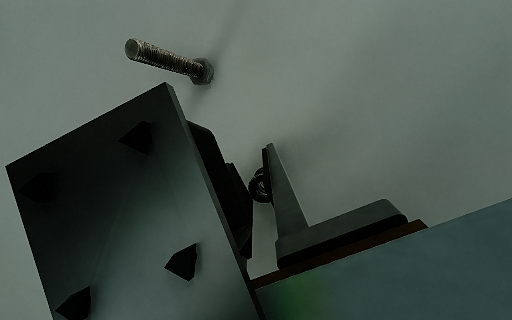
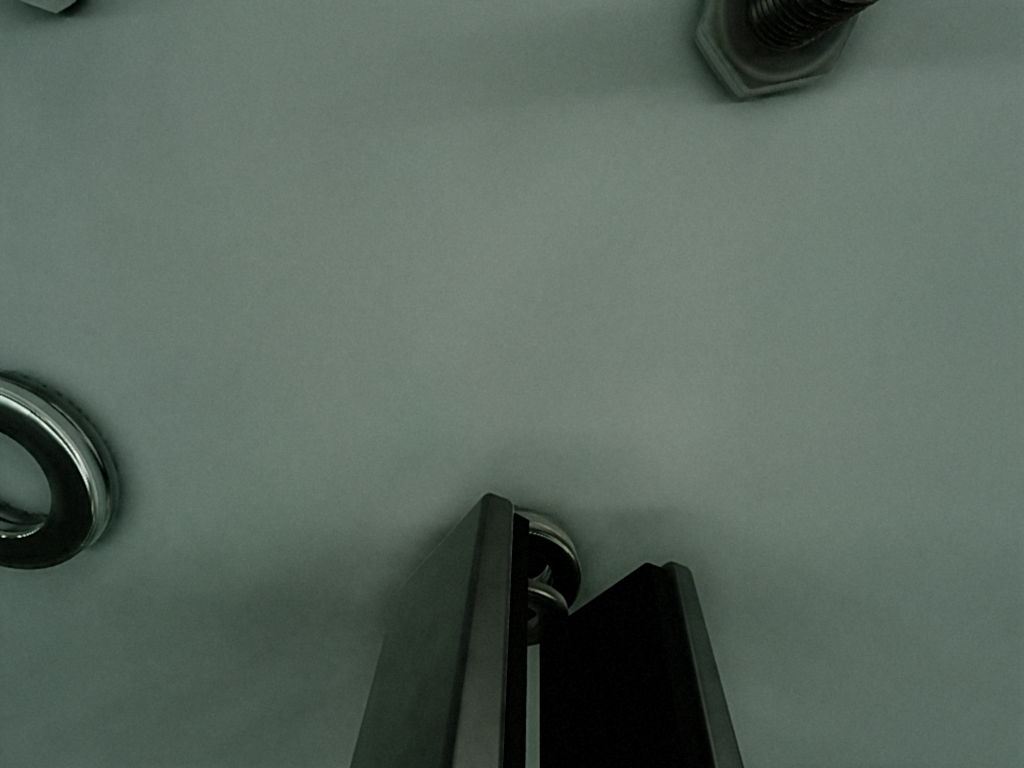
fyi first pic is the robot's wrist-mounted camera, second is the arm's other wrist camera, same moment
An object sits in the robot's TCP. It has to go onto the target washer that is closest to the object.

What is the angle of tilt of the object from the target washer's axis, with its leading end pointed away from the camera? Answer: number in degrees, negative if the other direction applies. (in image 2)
-21
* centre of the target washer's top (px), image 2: (520, 579)
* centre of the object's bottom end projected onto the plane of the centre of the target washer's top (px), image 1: (266, 185)
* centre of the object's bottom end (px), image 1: (264, 187)
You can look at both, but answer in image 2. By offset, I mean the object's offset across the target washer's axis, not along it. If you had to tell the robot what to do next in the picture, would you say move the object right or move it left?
I'd say move it right.
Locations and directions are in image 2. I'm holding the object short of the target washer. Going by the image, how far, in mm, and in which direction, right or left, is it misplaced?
2 mm, left
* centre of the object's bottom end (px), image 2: (504, 607)
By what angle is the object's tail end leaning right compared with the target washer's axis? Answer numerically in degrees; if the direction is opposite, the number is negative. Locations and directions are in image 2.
5
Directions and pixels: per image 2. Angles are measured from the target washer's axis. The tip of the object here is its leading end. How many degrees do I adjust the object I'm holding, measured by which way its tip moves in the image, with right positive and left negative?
5°
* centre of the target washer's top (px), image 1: (267, 181)
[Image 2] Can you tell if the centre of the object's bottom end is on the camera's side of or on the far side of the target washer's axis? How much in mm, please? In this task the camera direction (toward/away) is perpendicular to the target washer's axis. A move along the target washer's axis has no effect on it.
1 mm to the far side
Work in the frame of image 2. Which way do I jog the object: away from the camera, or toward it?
toward
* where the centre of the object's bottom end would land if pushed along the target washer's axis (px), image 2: (507, 584)
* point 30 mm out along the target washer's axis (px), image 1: (250, 195)
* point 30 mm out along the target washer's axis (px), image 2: (503, 758)
